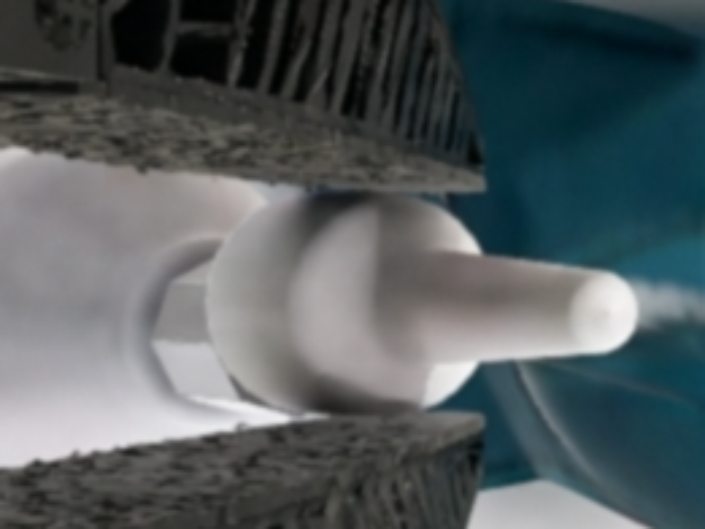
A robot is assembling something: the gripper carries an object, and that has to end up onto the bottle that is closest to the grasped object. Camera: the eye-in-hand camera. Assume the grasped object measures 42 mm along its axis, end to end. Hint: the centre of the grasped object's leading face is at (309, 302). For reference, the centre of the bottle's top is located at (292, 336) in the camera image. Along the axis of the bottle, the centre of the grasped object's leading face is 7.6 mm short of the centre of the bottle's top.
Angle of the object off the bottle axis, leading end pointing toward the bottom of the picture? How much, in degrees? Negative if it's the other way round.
0.4
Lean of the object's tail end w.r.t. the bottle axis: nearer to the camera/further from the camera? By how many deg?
0.7° further
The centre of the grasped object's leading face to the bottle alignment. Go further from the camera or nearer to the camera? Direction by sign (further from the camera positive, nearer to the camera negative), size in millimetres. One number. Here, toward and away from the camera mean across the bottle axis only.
2.9
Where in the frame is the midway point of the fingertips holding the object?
(434, 302)
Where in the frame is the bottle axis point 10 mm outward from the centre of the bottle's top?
(352, 340)
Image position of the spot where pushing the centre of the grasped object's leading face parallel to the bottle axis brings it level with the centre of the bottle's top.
(264, 300)
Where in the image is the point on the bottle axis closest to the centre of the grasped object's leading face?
(337, 339)
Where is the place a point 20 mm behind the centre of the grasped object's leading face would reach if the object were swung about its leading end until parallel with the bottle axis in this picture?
(438, 308)
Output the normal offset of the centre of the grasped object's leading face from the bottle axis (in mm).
4.2
